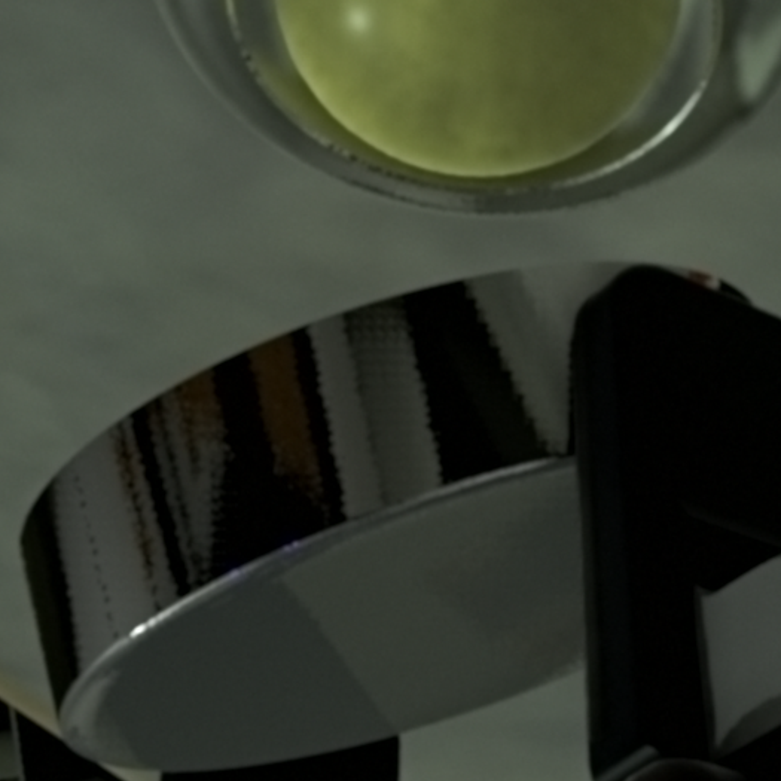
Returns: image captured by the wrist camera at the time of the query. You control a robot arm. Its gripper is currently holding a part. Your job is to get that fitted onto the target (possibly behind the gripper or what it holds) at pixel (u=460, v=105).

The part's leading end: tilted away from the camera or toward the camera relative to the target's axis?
toward
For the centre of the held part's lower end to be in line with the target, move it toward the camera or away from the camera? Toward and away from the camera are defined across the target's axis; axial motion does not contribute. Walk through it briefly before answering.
Leading end at [406, 464], target at [460, 105]
Gap along the axis ≈ 41.5 mm
Pushed straight on, it lands at [456, 117]
Its miss has a component of 12.1 px away from the camera
Scale that way ≈ 7.44 px/mm
Offset = 12.1 / 7.44 = 1.6 mm
Answer: toward
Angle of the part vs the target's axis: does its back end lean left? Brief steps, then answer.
Leading end at [406, 464]
10 mm back along its center line: [442, 574]
If it were straight, that would be at [391, 567]
The difference has a component of 51.9 px right
At about 12.47 px/mm, that's 51.9 / 12.47 = 4.2 mm
Its back end leans asin(4.2 / 10) = 25° that way, so its leading end points left
Answer: no
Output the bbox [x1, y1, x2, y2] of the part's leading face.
[19, 261, 760, 617]
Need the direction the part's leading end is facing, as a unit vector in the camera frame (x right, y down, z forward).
[-0.32, -0.87, 0.38]
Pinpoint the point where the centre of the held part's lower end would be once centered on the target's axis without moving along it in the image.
[410, 453]
